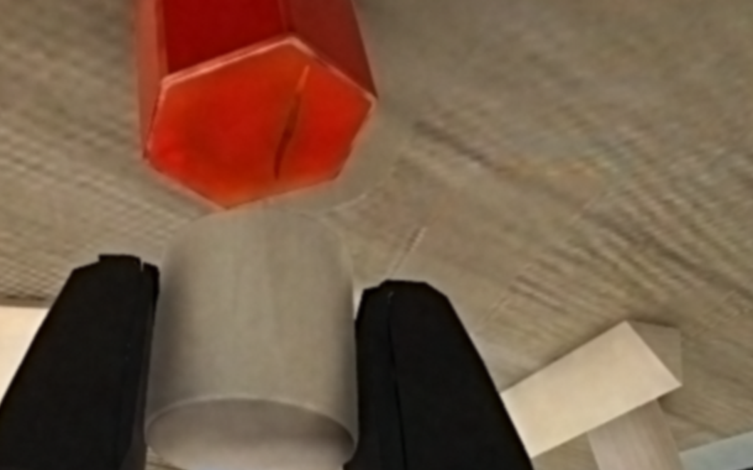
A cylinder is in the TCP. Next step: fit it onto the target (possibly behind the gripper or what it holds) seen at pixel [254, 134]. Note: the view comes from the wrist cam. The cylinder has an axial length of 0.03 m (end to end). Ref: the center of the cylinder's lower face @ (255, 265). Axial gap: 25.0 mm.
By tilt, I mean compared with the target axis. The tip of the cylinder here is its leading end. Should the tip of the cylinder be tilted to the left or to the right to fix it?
The tip should be tilted to the left.
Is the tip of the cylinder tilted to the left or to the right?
The tip is tilted to the right.
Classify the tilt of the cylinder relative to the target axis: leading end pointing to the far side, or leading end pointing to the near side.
Far side
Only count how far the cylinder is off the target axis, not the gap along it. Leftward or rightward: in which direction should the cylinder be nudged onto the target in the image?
Rightward
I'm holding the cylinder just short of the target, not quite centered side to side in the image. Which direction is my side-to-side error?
Leftward.
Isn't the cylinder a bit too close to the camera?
No
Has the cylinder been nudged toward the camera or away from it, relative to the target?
Away from it
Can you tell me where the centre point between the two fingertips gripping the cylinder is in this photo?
(252, 314)
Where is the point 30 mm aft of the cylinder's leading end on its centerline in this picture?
(248, 445)
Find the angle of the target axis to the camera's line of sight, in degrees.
49 degrees
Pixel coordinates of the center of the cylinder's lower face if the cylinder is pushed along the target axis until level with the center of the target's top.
(238, 143)
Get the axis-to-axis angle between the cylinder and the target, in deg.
9 degrees
